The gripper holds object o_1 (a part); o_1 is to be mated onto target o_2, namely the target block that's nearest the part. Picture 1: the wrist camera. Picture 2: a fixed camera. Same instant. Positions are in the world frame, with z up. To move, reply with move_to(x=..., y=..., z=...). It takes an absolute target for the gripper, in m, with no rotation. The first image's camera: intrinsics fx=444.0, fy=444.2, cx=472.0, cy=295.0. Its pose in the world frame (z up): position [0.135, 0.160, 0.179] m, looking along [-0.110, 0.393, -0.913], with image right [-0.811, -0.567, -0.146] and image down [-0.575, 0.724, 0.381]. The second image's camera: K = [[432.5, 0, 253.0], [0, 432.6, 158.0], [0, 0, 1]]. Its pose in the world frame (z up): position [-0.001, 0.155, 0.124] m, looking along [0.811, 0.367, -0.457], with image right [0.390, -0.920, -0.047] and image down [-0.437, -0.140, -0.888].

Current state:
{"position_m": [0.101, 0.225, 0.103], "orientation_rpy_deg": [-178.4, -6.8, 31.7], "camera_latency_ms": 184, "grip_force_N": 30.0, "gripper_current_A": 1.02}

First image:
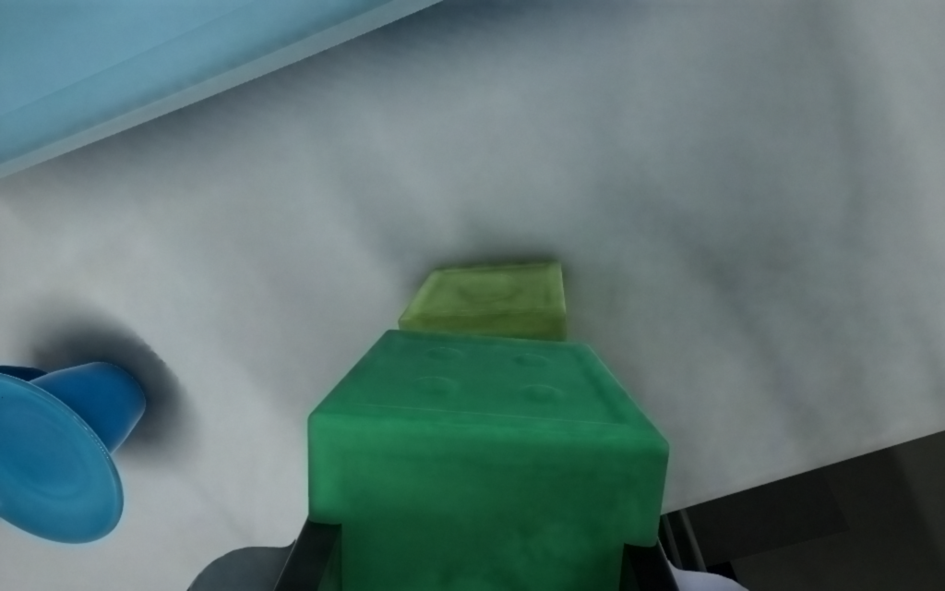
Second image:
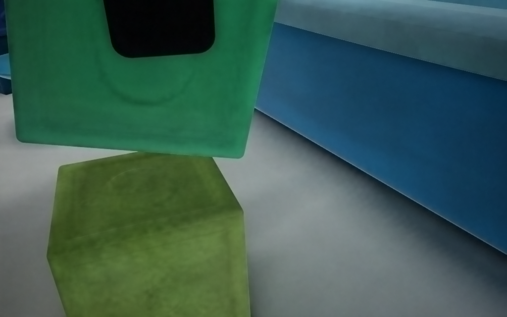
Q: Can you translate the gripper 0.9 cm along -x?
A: move_to(x=0.092, y=0.225, z=0.103)

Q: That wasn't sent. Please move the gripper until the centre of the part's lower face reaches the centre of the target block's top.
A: move_to(x=0.099, y=0.230, z=0.076)
